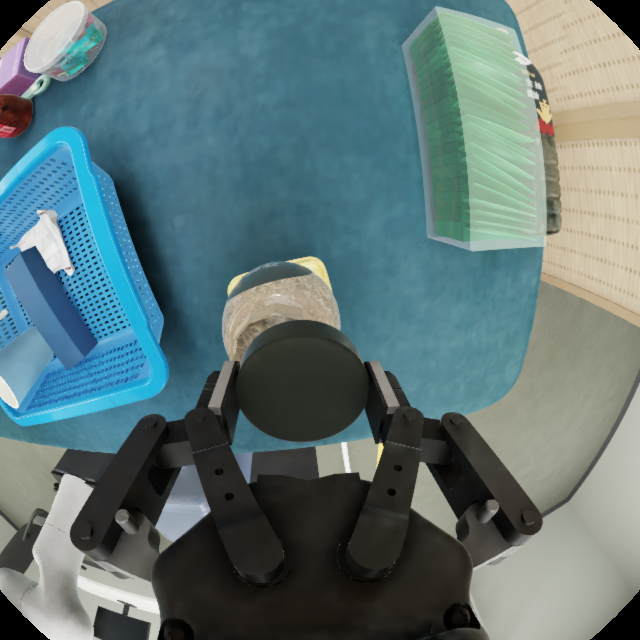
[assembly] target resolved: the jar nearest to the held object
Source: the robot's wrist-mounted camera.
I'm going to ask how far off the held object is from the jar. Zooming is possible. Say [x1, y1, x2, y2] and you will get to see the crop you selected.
[150, 280, 370, 500]
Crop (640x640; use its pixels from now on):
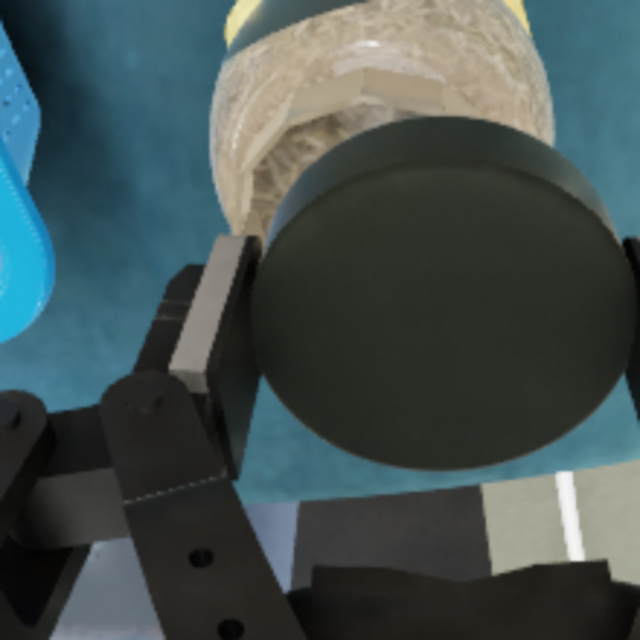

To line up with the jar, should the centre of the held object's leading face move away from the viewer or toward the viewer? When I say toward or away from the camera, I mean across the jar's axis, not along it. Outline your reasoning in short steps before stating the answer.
Leading end at (441, 275), jar at (377, 235)
Gap along the axis ≈ 11.6 mm
Pushed straight on, it lands at (438, 242)
Its miss has a component of 8.0 px away from the viewer
Scale that way ≈ 4.53 px/mm
Offset = 8.0 / 4.53 = 1.8 mm
=> toward

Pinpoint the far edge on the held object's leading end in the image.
(442, 405)

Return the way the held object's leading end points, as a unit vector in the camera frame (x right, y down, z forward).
[-0.08, -0.39, 0.92]

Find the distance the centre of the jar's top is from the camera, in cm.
16.0 cm
